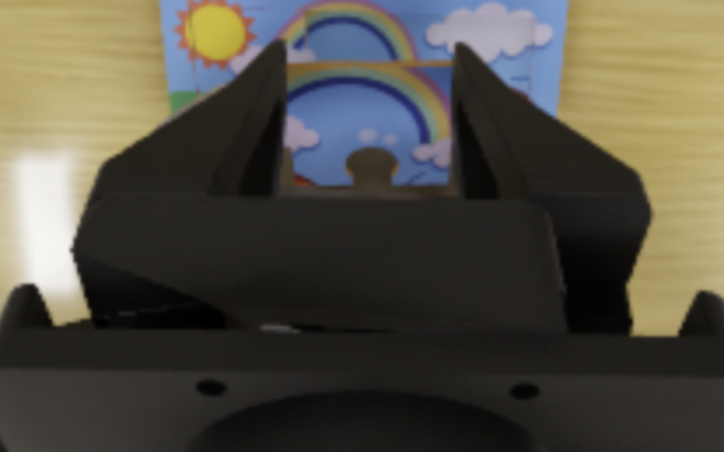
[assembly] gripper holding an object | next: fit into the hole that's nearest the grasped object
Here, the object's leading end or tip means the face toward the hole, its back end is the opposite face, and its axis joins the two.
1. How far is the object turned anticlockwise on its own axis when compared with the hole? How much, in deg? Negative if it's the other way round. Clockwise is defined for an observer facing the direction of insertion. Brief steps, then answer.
Across its leading end, its midline runs from [296, 183] to [448, 180]
Matched to the hole, that would run from [297, 177] to [448, 186]
So it's rolled about 6° anticlockwise
Answer: 6
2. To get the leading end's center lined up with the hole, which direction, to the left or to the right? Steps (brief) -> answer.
Leading end at [372, 181], hole at [329, 194]
Gap along the axis ≈ 2.2 mm
Pushed straight in, it lands at [372, 187]
Its miss has a component of 42.8 px to the right
Scale that way ≈ 3.57 px/mm
Offset = 42.8 / 3.57 = 12.0 mm
Answer: Left
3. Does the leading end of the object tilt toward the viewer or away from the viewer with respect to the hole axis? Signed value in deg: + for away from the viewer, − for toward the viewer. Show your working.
Leading end at [372, 181]
30 mm back along its center line: [369, 102]
If it were straight, that would be at [371, 100]
The difference has a component of 1.5 px toward the viewer
At about 2.56 px/mm, that's 1.5 / 2.56 = 0.6 mm
Its back end leans asin(0.6 / 30) = 1° that way, so its leading end points away from the viewer
Answer: 1
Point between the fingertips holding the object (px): [369, 60]
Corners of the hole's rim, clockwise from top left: [201, 179], [464, 197], [463, 210], [197, 190]
